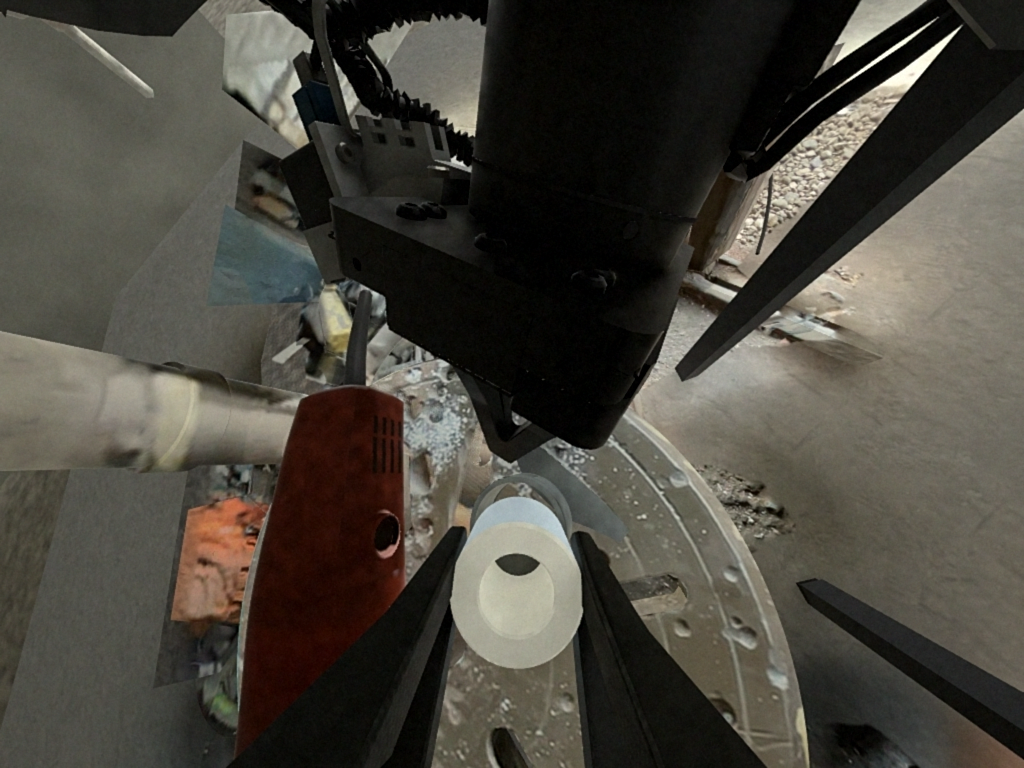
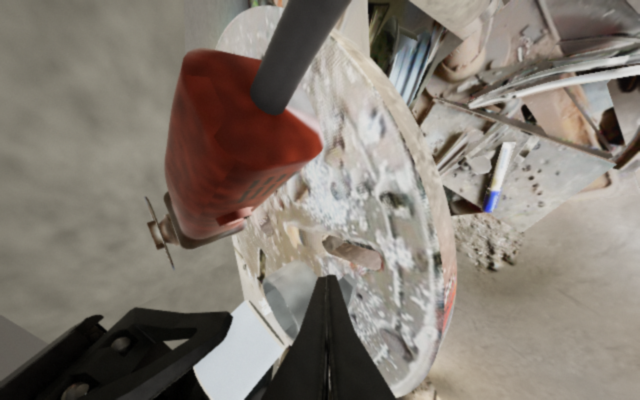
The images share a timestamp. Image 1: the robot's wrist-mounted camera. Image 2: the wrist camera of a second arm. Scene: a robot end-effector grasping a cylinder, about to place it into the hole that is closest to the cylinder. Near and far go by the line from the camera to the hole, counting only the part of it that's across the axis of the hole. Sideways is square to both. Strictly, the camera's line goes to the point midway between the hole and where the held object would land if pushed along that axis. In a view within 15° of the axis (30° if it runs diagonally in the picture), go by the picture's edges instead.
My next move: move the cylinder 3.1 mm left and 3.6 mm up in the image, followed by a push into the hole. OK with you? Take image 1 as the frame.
Not yet. Swing the cylinder's tail end 14° left and 5° up in the image, pivoting on its leading end. Then make that move, and slide it straight in.
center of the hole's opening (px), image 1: (515, 528)
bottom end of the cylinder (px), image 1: (517, 545)
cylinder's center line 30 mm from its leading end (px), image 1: (516, 590)
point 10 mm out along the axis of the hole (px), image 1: (508, 535)
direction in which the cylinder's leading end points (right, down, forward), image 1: [0.03, 0.15, 0.99]
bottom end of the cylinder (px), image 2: (266, 321)
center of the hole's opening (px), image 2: (279, 309)
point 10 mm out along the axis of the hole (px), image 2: (263, 321)
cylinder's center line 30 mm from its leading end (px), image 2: (217, 374)
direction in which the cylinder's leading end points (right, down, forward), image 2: [0.67, -0.55, 0.50]
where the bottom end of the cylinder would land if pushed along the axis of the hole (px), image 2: (278, 312)
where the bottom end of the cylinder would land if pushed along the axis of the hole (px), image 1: (523, 539)
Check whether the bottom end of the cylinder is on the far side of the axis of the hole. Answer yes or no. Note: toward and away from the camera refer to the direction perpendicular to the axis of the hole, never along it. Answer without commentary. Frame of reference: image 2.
yes
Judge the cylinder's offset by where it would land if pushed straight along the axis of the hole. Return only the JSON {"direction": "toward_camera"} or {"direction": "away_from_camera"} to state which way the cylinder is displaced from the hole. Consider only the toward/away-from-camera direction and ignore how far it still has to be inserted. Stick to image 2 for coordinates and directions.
{"direction": "away_from_camera"}
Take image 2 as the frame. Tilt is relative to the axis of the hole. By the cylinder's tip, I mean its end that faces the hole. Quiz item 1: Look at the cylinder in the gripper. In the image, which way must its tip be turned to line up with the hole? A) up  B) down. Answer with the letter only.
B
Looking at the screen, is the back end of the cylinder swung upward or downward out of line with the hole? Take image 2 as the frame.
downward
